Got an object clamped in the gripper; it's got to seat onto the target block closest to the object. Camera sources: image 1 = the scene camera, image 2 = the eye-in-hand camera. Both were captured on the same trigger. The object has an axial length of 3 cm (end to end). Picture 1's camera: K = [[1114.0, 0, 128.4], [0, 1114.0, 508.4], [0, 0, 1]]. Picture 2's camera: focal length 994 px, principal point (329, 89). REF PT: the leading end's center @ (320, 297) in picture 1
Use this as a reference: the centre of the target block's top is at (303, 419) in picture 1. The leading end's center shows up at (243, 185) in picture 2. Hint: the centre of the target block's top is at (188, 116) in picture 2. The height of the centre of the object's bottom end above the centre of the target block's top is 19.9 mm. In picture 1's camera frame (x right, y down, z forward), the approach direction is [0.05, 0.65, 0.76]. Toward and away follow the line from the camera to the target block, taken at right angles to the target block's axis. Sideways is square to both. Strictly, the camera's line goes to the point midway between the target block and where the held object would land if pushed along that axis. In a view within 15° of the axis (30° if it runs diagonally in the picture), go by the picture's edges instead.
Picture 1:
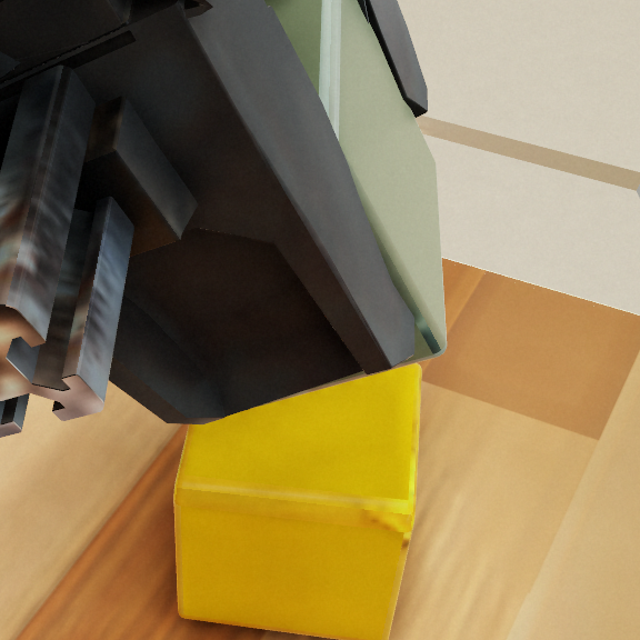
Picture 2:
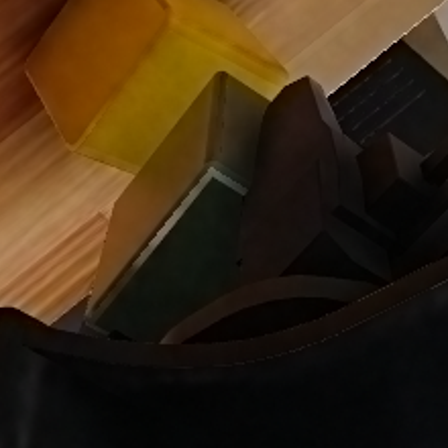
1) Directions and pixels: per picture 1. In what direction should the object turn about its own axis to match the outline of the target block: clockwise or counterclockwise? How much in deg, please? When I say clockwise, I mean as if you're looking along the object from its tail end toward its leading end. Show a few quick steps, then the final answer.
Across its leading end, its midline runs from (208, 333) to (445, 256)
Matched to the target block, that would run from (208, 329) to (445, 260)
So it's rolled about 3° counterclockwise
=> 3° clockwise
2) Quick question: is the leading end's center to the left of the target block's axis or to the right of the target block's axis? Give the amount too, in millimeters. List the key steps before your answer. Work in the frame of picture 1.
Leading end at (320, 297), target block at (303, 419)
Gap along the axis ≈ 19.9 mm
Pushed straight on, it lands at (308, 418)
Its miss has a component of 4.3 px right
Scale that way ≈ 7.83 px/mm
Offset = 4.3 / 7.83 = 0.5 mm
=> 0.5 mm right
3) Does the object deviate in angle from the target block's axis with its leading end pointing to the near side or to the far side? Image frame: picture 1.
Far side
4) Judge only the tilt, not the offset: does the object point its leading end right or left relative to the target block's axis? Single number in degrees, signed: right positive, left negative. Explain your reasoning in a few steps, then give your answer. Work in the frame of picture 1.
Leading end at (320, 297)
10 mm back along its center line: (282, 238)
If it were straight, that would be at (327, 224)
The difference has a component of 43.1 px left
At about 9.26 px/mm, that's 43.1 / 9.26 = 4.7 mm
Its tail end leans asin(4.7 / 10) = 28° that way, so its leading end points right
=> 28
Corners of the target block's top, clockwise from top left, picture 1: (206, 337), (424, 357), (417, 516), (171, 487)
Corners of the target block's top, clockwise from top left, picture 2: (172, 16), (295, 81), (202, 202), (71, 154)
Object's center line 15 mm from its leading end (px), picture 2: (241, 237)
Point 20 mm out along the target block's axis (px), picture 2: (240, 186)
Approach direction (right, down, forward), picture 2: [-0.50, -0.52, 0.69]
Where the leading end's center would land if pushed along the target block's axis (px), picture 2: (191, 116)
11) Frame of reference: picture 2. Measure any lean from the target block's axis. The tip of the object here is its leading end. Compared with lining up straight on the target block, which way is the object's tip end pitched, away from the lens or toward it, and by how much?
Away from the lens, 23°
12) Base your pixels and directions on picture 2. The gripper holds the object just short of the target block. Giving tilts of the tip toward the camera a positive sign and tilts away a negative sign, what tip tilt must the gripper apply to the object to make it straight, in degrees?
+23°
